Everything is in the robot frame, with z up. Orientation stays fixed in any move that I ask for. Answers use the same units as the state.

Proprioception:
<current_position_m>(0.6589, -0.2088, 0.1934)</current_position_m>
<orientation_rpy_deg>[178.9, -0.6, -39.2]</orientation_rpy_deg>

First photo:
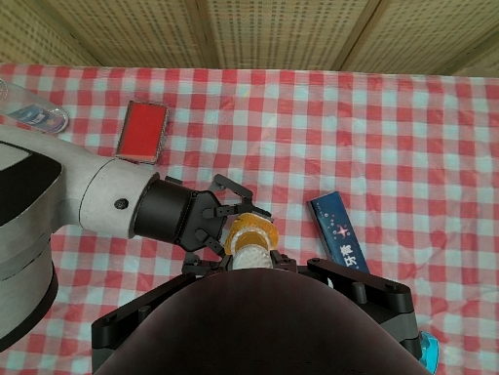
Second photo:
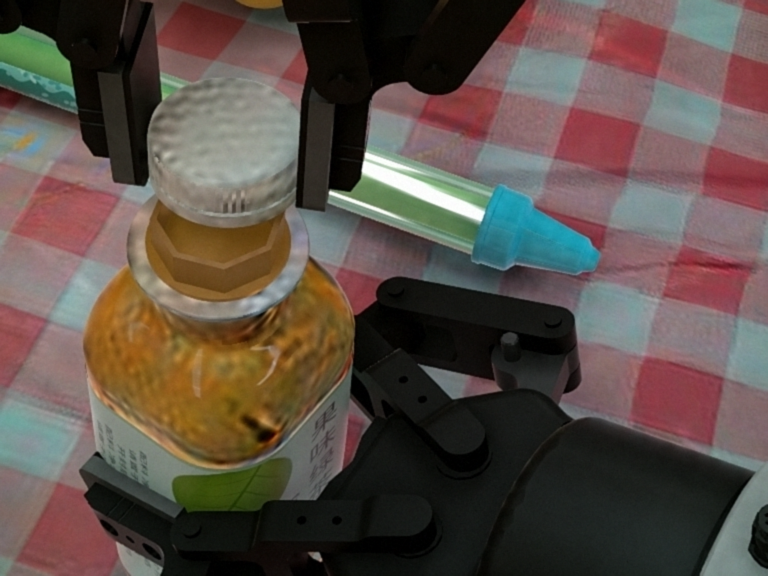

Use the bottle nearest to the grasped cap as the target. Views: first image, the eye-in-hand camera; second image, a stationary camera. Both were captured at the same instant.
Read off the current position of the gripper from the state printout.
(0.6589, -0.2088, 0.1934)
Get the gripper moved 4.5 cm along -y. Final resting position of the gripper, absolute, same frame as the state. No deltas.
(0.6589, -0.2538, 0.1934)
